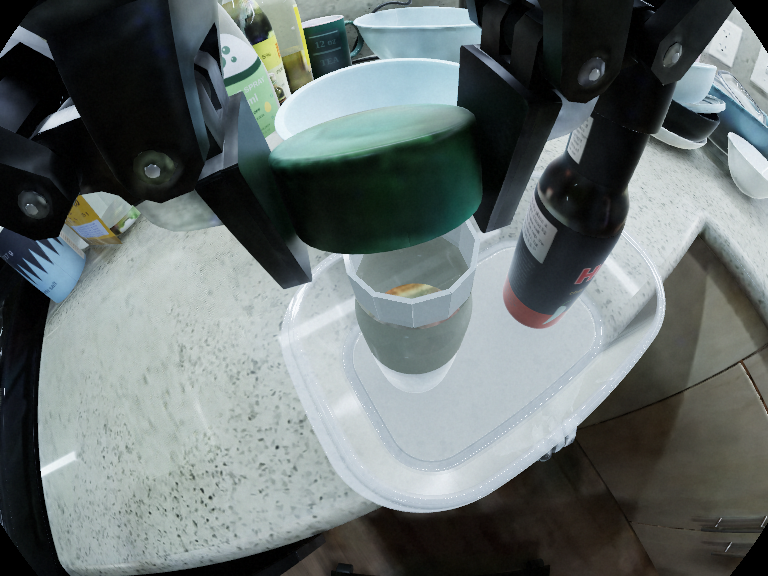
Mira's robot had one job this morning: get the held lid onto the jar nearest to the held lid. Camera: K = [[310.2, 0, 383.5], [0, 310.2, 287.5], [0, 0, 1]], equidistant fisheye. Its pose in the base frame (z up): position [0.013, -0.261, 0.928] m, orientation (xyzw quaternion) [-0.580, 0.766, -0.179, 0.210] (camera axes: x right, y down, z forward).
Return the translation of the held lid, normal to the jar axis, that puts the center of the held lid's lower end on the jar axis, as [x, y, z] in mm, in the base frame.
[0.4, -4.7, 0.0]

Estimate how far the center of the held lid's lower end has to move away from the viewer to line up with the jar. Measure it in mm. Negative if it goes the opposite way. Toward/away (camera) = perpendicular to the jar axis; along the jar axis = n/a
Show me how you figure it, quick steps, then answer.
Leading end at (386, 199), jar at (410, 241)
Gap along the axis ≈ 16.7 mm
Pushed straight on, it lands at (393, 247)
Its miss has a component of 3.9 px toward the viewer
Scale that way ≈ 2.96 px/mm
Offset = 3.9 / 2.96 = 1.3 mm
So: 1.3

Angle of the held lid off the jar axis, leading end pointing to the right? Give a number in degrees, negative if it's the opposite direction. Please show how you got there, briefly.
Leading end at (386, 199)
10 mm back along its center line: (377, 157)
If it were straight, that would be at (381, 163)
The difference has a component of 3.7 px to the left
At about 5.03 px/mm, that's 3.7 / 5.03 = 0.7 mm
Its back end leans asin(0.7 / 10) = 4° that way, so its leading end points to the right
So: 4

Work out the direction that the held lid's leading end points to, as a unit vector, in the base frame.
[-0.28, -0.02, -0.96]

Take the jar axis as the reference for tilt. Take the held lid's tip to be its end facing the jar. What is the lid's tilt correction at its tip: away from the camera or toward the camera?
The tip needs 16° away from the camera.

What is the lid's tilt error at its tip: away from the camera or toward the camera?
The tip is off by 16° toward the camera.

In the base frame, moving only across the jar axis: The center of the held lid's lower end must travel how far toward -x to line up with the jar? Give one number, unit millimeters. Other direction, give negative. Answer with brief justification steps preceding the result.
Move to the right ≈ 4.5 mm, along [-0.19, -0.98, 0.00]
Move away from the viewer ≈ 1.3 mm, along [0.98, -0.19, 0.00]
x: 4.5 × -0.19 + 1.3 × 0.98 = 0.4 mm
So: -0.4

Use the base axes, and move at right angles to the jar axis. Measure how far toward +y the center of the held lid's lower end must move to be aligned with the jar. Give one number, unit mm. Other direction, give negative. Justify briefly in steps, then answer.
Move to the right ≈ 4.5 mm, along [-0.19, -0.98, 0.00]
Move away from the viewer ≈ 1.3 mm, along [0.98, -0.19, 0.00]
y: 4.5 × -0.98 + 1.3 × -0.19 = -4.7 mm
So: -4.7

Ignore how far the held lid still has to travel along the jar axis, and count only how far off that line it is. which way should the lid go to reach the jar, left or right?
right

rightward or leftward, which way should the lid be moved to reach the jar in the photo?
rightward

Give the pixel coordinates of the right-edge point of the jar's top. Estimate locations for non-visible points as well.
(479, 235)

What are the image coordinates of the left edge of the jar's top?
(341, 249)

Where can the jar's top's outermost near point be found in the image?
(418, 303)

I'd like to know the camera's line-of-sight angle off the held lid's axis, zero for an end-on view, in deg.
64°

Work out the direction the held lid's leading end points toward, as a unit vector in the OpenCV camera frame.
[0.19, 0.72, 0.66]

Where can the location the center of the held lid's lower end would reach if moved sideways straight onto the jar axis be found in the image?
(406, 193)
